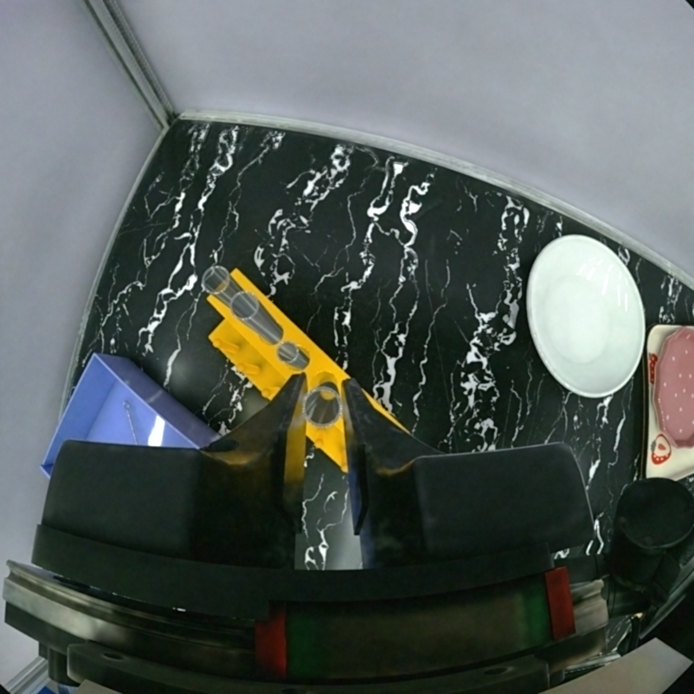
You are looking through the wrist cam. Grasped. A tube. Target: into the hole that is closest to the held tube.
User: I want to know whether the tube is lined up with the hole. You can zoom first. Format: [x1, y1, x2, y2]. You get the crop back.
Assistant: [270, 360, 370, 460]
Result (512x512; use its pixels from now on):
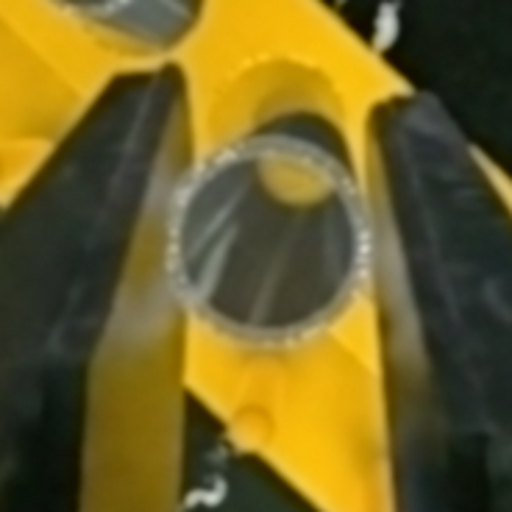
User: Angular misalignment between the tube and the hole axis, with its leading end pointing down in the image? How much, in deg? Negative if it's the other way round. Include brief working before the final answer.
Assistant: Leading end at (301, 158)
50 mm back along its center line: (295, 174)
If it were straight, that would be at (296, 166)
The difference has a component of 7.6 px down in the image
At about 7.95 px/mm, that's 7.6 / 7.95 = 1.0 mm
Its rear end leans asin(1.0 / 50) = 1° that way, so its leading end points up in the image
=> -1
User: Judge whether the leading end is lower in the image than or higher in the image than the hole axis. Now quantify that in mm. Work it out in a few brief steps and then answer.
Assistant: Leading end at (301, 158), hole at (278, 122)
Gap along the axis ≈ 22.5 mm
Pushed straight in, it lands at (303, 155)
Its miss has a component of 32.3 px down in the image
Scale that way ≈ 6.05 px/mm
Offset = 32.3 / 6.05 = 5.3 mm
=> lower, 5.3 mm
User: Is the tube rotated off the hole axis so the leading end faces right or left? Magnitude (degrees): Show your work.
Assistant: Leading end at (301, 158)
50 mm back along its center line: (295, 174)
If it were straight, that would be at (296, 166)
The difference has a component of 0.9 px left
At about 7.97 px/mm, that's 0.9 / 7.97 = 0.1 mm
Its rear end leans asin(0.1 / 50) = 0° that way
=> 0°
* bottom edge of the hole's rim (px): (278, 189)
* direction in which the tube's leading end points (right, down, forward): [-0.03, 0.08, 1.00]
